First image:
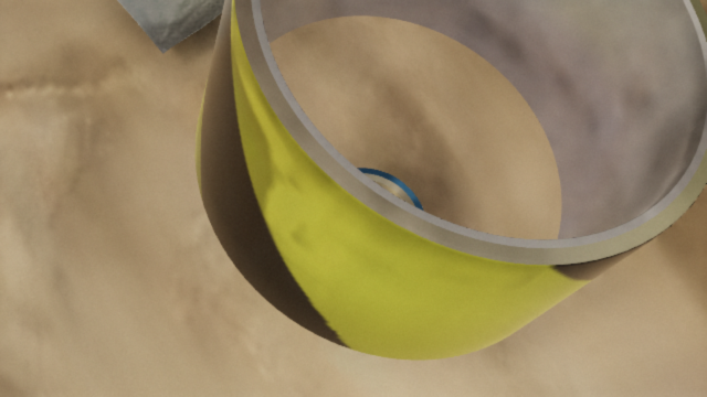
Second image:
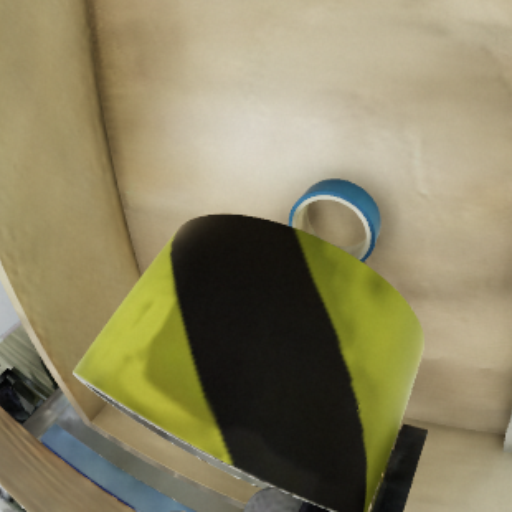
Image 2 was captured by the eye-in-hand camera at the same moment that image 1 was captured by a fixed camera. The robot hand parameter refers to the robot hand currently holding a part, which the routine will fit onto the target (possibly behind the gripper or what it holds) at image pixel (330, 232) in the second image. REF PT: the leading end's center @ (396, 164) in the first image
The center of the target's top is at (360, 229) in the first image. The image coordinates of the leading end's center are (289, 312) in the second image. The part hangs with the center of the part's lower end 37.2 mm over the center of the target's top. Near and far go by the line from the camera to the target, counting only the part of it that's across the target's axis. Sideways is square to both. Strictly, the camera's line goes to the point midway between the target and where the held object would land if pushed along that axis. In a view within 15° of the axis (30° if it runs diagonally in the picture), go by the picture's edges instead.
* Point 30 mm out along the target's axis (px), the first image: (361, 188)
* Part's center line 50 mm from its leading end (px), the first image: (490, 27)
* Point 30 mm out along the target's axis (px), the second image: (301, 280)
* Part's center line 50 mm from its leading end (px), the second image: (213, 453)
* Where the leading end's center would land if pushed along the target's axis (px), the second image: (326, 249)
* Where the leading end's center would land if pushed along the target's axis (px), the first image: (389, 218)

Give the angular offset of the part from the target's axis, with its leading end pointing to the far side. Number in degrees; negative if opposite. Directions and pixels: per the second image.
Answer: -16

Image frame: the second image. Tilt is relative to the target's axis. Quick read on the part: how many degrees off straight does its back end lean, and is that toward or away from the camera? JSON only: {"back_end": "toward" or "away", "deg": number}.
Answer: {"back_end": "away", "deg": 16}

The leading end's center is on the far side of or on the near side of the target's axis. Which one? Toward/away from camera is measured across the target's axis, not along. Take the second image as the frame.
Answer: Far side

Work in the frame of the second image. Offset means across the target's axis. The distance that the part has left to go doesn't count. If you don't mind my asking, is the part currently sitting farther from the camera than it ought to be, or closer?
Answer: farther

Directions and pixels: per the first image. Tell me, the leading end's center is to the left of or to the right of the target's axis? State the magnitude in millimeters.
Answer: Right, 7.4 mm

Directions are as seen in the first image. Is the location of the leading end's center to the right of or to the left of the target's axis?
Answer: Right
